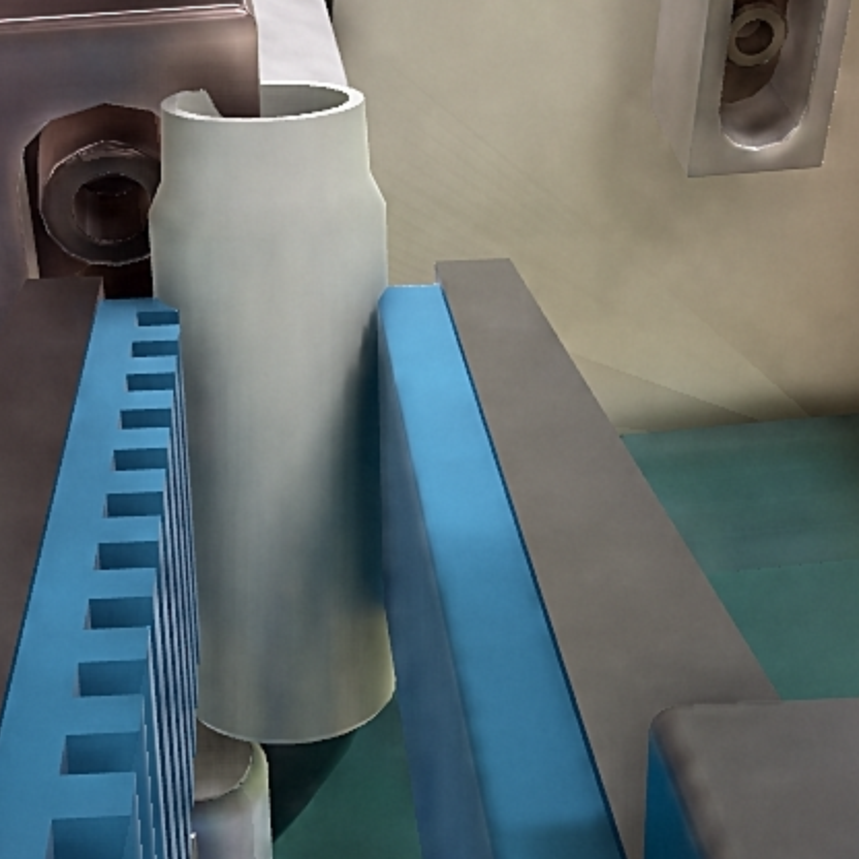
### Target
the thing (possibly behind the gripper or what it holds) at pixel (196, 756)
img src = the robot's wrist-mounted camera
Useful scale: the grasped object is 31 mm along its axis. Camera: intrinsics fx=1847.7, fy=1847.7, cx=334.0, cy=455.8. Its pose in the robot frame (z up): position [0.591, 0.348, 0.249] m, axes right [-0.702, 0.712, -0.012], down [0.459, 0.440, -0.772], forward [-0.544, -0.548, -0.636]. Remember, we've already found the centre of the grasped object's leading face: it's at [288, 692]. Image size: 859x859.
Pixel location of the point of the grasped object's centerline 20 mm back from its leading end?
[272, 321]
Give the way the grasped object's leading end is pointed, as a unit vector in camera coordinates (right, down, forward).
[0.03, 0.93, 0.38]
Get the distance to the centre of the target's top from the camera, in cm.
9.9 cm
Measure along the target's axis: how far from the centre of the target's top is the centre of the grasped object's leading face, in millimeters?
4.2 mm
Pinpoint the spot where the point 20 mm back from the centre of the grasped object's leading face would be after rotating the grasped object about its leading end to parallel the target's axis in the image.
[276, 382]
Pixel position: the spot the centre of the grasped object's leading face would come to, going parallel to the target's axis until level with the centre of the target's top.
[291, 747]
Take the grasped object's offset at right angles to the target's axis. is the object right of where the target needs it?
yes
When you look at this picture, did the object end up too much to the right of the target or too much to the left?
right
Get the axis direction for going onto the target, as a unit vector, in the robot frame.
[0.00, 0.00, -1.00]
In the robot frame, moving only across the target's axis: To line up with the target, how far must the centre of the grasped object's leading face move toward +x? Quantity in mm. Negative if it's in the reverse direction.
3.9
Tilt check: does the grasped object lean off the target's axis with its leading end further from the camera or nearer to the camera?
Nearer
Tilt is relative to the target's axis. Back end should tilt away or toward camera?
toward
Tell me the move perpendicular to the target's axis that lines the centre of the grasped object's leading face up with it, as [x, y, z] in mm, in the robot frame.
[3.9, -3.1, 0.0]
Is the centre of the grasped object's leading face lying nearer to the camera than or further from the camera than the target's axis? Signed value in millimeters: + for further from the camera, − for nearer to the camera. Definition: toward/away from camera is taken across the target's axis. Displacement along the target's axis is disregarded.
0.1
